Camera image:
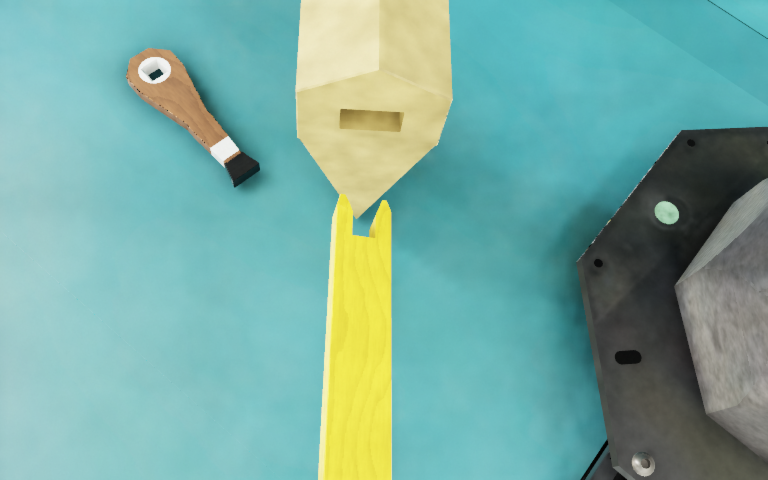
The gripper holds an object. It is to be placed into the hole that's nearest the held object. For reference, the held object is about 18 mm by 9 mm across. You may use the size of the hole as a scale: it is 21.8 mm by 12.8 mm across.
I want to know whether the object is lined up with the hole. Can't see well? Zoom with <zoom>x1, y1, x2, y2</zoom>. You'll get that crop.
<zoom>80, 20, 520, 460</zoom>
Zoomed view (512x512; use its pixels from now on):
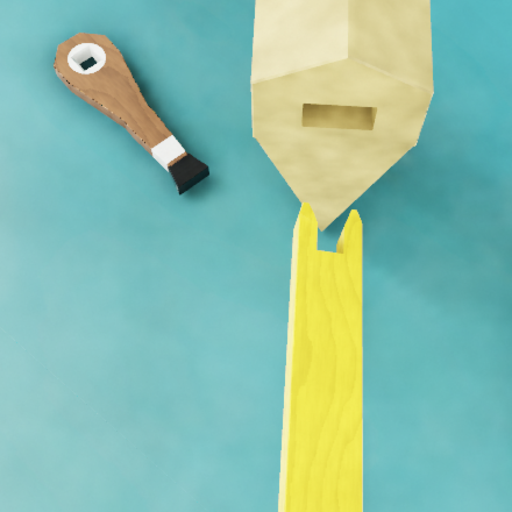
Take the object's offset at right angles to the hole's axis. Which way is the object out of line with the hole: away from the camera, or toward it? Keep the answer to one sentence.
It is out of line away from the camera.
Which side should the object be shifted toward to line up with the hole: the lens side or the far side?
the lens side
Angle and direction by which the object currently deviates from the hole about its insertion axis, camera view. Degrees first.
8.5° clockwise
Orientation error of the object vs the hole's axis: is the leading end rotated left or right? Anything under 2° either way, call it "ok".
ok
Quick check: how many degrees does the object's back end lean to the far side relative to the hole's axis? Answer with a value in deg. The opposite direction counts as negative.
-10.7
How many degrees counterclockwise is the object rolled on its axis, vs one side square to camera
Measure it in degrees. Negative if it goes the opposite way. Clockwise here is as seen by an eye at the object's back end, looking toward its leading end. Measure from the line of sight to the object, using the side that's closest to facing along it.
-11.7
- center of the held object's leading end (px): [327, 212]
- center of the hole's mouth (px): [338, 117]
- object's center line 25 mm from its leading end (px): [325, 287]
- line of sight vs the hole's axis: 57.9°
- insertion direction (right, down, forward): [0.00, -0.92, 0.38]
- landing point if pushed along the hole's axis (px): [329, 121]
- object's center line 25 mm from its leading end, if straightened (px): [326, 294]
